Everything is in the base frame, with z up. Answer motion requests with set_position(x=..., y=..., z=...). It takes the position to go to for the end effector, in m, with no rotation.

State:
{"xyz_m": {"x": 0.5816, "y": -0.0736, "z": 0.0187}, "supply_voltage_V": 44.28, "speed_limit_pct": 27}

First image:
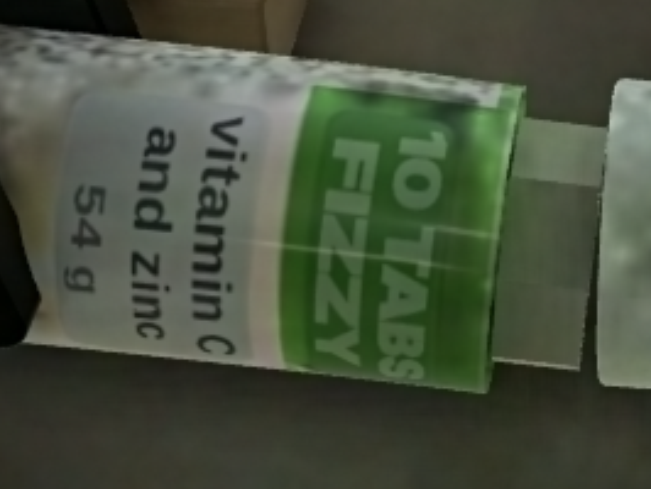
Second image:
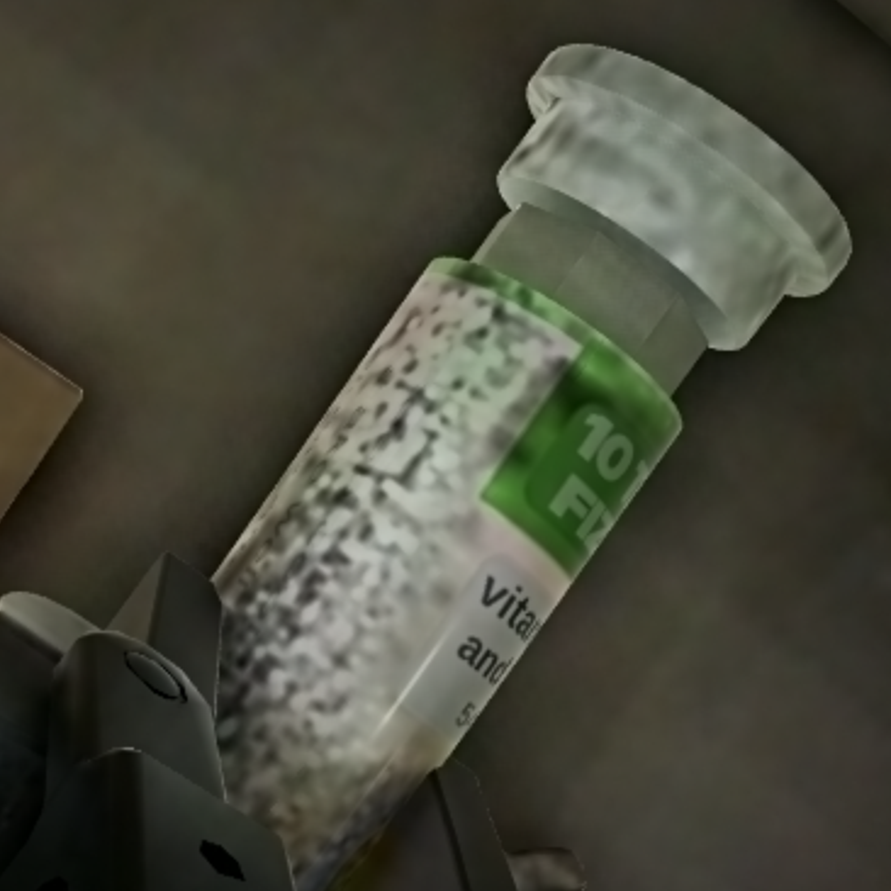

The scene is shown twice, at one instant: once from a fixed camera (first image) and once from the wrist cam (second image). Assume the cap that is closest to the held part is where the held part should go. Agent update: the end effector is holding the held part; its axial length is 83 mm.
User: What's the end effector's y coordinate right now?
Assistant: -0.0736

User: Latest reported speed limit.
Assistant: 27%
